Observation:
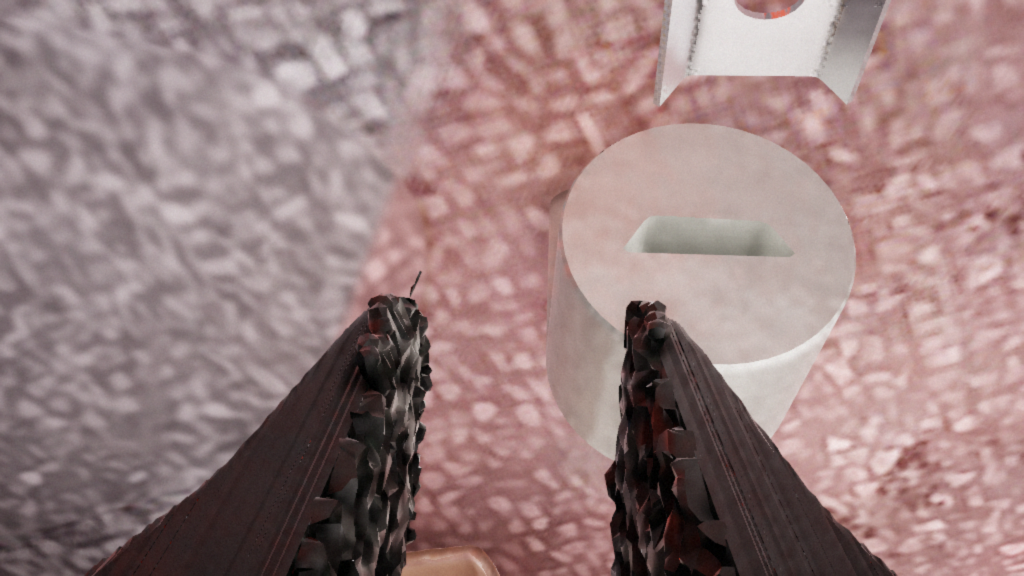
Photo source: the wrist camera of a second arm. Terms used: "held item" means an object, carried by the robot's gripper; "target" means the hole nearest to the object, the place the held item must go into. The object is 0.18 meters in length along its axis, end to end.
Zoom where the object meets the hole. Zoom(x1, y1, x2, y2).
zoom(510, 0, 950, 440)
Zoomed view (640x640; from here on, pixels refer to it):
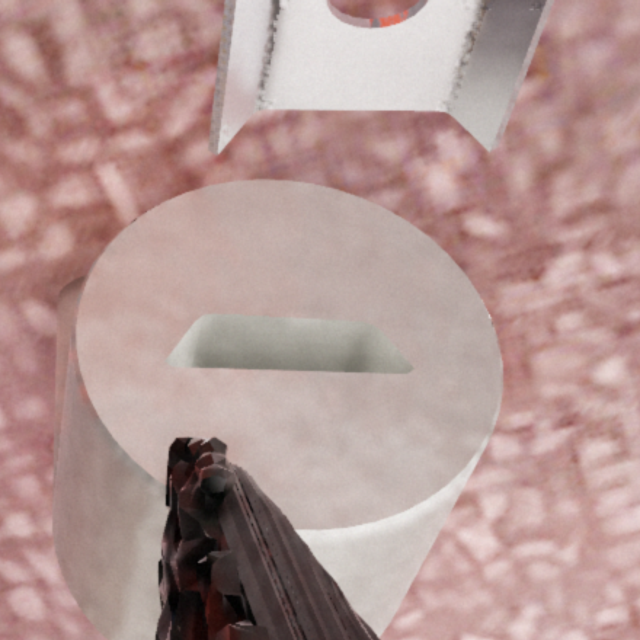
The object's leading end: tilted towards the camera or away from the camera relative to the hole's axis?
Away
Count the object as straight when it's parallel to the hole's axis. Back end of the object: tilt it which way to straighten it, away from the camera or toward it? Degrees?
Away from the camera, 6°
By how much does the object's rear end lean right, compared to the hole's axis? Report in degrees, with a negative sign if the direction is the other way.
-2
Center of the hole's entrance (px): (287, 342)
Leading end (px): (350, 126)
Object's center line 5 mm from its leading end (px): (360, 84)
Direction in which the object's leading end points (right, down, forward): [0.04, 0.45, 0.89]
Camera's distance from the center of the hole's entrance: 15.1 cm
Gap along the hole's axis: 29.4 mm
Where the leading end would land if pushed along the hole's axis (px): (283, 345)
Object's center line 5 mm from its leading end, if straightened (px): (364, 80)
